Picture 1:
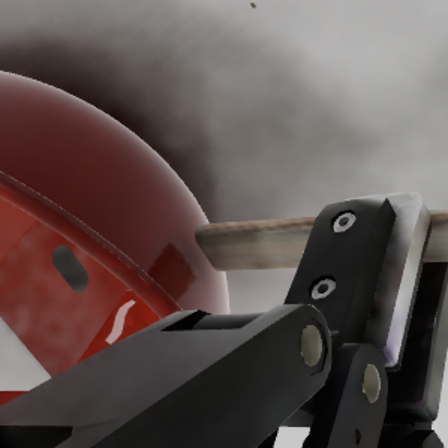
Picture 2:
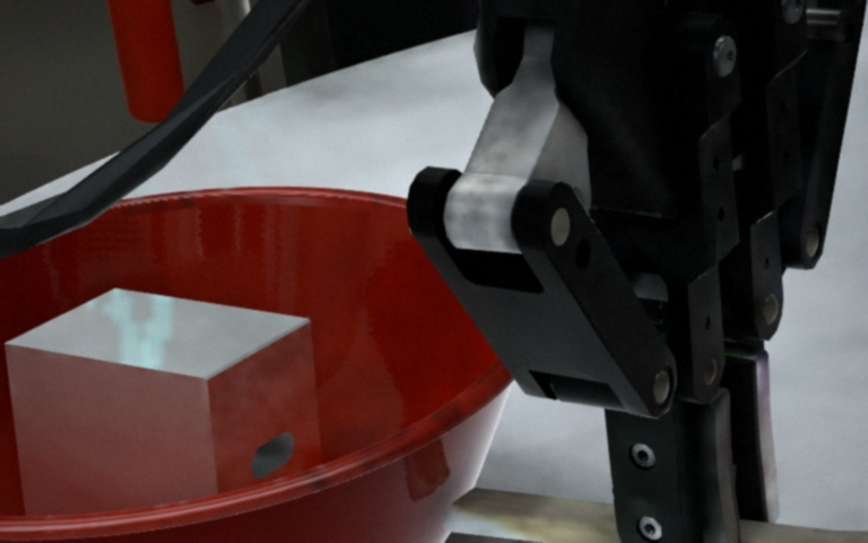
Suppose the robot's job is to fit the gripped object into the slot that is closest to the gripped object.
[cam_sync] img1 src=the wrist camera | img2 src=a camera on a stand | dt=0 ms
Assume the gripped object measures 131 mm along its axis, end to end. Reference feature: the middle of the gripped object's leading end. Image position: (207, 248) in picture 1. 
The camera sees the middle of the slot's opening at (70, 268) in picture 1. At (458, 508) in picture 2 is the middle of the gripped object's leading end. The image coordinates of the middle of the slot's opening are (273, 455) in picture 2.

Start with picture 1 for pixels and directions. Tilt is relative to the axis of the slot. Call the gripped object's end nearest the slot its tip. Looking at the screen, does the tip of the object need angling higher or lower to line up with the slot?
Lower
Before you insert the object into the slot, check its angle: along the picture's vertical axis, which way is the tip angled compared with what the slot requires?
Up
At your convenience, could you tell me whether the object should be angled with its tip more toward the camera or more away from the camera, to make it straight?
Toward
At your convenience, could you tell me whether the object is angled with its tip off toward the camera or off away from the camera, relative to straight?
Away
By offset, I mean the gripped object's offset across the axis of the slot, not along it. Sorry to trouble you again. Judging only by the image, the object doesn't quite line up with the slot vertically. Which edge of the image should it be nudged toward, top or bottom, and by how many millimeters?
Bottom, 0.9 mm
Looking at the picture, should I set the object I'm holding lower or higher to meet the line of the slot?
lower
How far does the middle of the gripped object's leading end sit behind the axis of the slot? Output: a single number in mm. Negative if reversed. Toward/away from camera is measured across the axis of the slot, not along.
3.4
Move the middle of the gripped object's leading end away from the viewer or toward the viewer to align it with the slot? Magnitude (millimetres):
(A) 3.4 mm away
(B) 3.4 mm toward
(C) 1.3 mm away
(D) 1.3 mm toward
B
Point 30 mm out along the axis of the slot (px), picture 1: (154, 258)
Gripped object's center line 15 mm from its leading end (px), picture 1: (255, 245)
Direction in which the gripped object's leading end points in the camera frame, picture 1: [-0.83, 0.15, 0.54]
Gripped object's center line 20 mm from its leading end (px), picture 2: (547, 518)
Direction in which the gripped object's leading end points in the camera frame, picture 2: [-0.84, -0.04, 0.54]
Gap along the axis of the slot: 44.5 mm
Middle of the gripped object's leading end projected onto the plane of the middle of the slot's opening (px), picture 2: (270, 472)
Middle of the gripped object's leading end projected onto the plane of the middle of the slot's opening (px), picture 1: (80, 264)
